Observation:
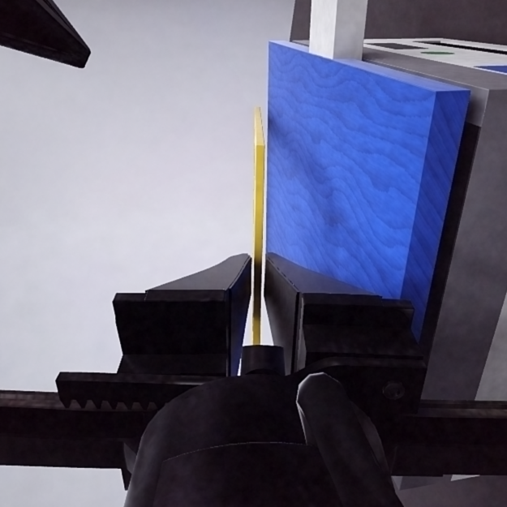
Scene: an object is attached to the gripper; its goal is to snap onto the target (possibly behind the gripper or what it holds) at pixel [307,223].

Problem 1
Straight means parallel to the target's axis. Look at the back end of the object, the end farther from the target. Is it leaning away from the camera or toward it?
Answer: Away

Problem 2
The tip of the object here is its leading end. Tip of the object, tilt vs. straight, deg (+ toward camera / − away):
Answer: 10°

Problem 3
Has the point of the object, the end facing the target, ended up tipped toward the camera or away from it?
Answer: Toward the camera

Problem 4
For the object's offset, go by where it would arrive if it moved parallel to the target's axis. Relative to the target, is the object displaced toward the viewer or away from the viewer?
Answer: Away from the viewer

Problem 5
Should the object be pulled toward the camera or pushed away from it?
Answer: pulled

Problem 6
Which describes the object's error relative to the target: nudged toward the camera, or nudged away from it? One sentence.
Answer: It's nudged away from the camera.

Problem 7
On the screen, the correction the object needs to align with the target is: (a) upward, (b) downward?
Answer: (b) downward

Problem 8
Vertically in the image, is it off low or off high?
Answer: High

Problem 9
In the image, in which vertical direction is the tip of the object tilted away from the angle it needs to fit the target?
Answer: Down
